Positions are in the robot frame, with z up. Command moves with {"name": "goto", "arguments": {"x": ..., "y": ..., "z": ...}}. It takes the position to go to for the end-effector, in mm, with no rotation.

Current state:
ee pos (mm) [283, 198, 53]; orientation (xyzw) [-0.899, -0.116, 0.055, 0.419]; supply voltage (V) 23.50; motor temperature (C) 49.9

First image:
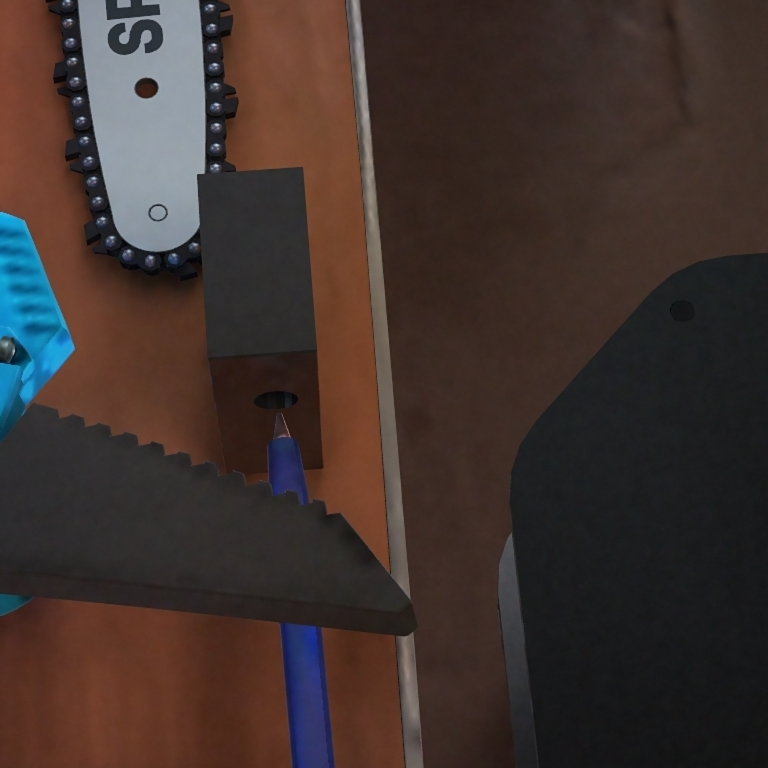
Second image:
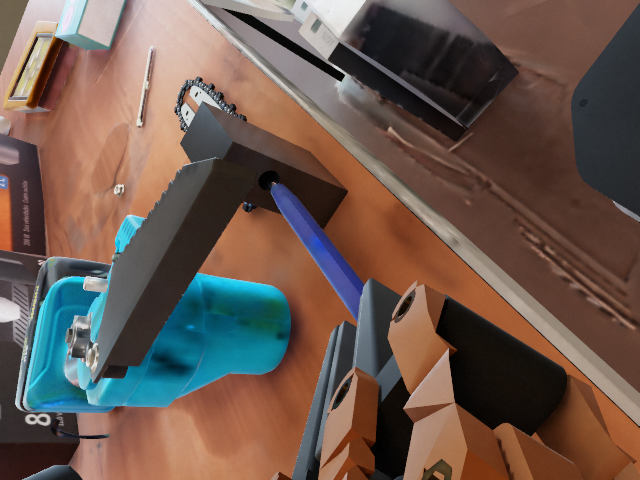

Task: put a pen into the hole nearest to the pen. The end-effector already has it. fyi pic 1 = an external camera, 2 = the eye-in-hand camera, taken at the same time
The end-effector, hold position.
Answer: {"name": "goto", "arguments": {"x": 283, "y": 198, "z": 53}}
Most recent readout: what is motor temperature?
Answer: 49.9 C
